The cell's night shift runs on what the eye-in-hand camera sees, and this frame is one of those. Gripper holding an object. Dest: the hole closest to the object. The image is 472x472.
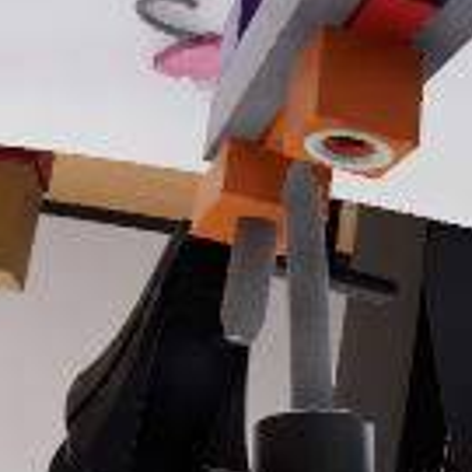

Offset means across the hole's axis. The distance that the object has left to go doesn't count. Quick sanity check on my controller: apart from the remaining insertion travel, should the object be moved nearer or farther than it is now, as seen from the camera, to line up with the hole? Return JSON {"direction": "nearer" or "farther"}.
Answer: {"direction": "farther"}

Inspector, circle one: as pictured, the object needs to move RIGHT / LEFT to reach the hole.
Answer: Right

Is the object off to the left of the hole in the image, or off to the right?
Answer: It's off to the left.

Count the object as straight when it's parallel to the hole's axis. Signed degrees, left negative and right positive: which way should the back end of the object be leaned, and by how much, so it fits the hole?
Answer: -11°

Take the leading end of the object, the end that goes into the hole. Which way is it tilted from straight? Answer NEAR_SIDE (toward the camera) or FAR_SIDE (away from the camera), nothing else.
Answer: FAR_SIDE

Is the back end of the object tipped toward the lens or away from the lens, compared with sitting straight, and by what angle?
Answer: Toward the lens, 5°
